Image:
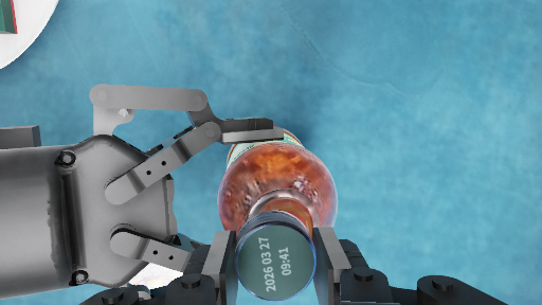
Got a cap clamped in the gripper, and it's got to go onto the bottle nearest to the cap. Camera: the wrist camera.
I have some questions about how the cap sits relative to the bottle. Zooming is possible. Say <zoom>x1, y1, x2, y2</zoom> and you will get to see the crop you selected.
<zoom>200, 135, 370, 305</zoom>
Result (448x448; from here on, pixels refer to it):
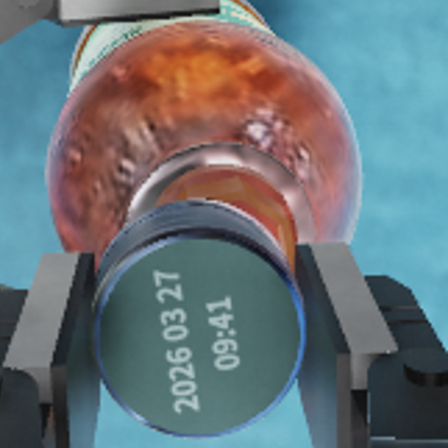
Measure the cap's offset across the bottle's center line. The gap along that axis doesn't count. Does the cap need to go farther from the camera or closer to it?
Farther from the camera, by 2.7 mm.
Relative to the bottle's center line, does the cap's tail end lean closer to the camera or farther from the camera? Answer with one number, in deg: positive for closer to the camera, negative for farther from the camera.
1.2
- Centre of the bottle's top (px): (228, 261)
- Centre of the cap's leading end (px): (194, 297)
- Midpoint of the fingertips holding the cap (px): (198, 335)
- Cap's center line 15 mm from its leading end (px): (199, 335)
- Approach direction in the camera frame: [-0.04, -0.13, 0.99]
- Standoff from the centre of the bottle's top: 20.7 mm
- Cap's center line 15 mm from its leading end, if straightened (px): (200, 338)
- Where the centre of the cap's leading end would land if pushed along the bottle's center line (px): (187, 252)
